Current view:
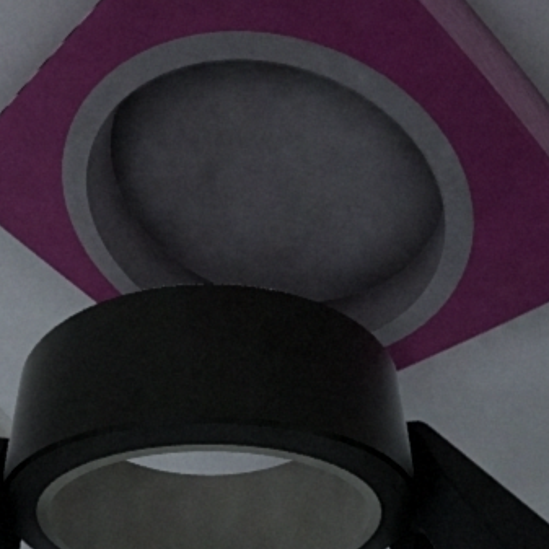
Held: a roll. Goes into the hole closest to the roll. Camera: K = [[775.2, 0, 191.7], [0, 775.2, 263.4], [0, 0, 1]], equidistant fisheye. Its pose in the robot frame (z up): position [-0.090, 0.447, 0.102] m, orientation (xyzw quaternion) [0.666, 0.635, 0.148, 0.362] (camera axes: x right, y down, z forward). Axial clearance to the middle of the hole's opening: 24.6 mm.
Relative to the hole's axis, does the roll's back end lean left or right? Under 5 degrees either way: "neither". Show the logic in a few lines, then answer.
Leading end at x=209, y=407
10 mm back along its center line: x=208, y=472
If it were straight, that would be at x=189, y=468
The difference has a component of 19.7 px right
At about 7.85 px/mm, that's 19.7 / 7.85 = 2.5 mm
Its back end leans asin(2.5 / 10) = 14° that way, so its leading end points left
So: right

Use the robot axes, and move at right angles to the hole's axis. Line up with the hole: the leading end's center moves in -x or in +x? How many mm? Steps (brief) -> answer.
Move right ≈ -1.0 mm, along [0.31, 0.95, 0.00]
Move away from the camera ≈ -12.2 mm, along [0.95, -0.31, 0.00]
x: -1.0 × 0.31 + -12.2 × 0.95 = -11.9 mm
So: -x, 11.9 mm

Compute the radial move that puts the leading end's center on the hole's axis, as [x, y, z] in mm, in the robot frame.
[-11.9, 2.9, 0.0]

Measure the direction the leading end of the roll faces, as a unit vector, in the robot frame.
[-0.08, -0.24, -0.97]

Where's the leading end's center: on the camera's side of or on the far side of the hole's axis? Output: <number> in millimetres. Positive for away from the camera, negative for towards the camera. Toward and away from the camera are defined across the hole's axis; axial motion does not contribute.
+12.2

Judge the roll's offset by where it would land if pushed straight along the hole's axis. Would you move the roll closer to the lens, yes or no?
Yes

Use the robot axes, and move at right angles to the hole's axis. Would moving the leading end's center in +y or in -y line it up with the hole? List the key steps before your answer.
Move right ≈ -1.0 mm, along [0.31, 0.95, 0.00]
Move away from the camera ≈ -12.2 mm, along [0.95, -0.31, 0.00]
y: -1.0 × 0.95 + -12.2 × -0.31 = 2.8 mm
So: +y
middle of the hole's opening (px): x=259, y=223
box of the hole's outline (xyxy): [86, 59, 444, 347]
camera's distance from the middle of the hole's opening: 11.2 cm
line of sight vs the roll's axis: 57 degrees
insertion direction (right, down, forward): [0.26, -0.67, 0.69]
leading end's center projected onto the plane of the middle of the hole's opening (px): x=248, y=282
